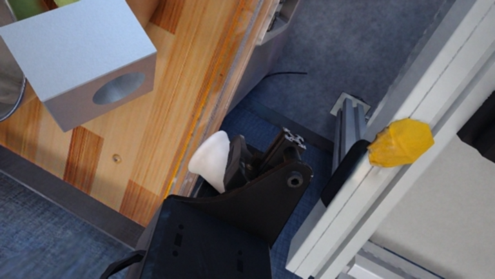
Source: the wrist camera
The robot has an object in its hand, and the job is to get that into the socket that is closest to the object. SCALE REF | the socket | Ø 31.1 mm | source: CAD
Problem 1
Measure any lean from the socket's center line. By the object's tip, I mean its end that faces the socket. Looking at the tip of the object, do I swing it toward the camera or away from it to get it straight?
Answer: Toward

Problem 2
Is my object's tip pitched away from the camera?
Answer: Yes.

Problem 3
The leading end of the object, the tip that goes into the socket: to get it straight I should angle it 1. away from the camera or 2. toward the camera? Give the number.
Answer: 2

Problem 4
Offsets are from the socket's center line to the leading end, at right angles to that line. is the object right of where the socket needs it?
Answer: yes

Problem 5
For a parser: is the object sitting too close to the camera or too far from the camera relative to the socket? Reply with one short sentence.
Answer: It is too far from the camera.

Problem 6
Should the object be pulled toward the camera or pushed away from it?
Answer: pulled

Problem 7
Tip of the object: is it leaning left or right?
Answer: Left.

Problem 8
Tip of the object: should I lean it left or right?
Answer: Right.

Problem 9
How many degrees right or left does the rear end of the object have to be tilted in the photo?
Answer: 15° left.
